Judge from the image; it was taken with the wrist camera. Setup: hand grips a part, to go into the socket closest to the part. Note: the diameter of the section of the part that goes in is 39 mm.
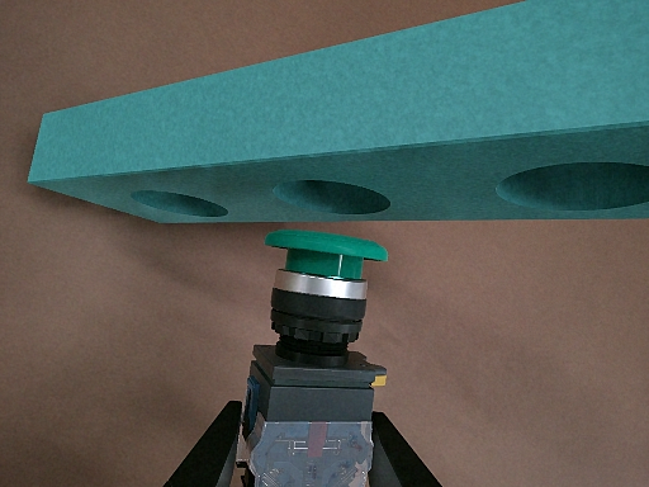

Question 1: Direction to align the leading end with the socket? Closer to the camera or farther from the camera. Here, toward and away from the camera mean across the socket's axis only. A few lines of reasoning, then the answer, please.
Leading end at (327, 233), socket at (331, 199)
Gap along the axis ≈ 14.3 mm
Pushed straight in, it lands at (332, 190)
Its miss has a component of 8.7 px closer to the camera
Scale that way ≈ 0.82 px/mm
Offset = 8.7 / 0.82 = 10.6 mm
=> farther
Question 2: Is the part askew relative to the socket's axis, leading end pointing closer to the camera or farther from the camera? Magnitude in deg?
7° closer
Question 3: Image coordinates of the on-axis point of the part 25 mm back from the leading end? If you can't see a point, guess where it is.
(317, 312)
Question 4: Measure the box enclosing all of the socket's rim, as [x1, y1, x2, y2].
[273, 180, 390, 214]
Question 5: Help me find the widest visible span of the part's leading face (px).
105
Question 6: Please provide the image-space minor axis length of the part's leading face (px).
7
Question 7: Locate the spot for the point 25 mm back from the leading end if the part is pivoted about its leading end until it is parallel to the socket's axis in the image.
(318, 313)
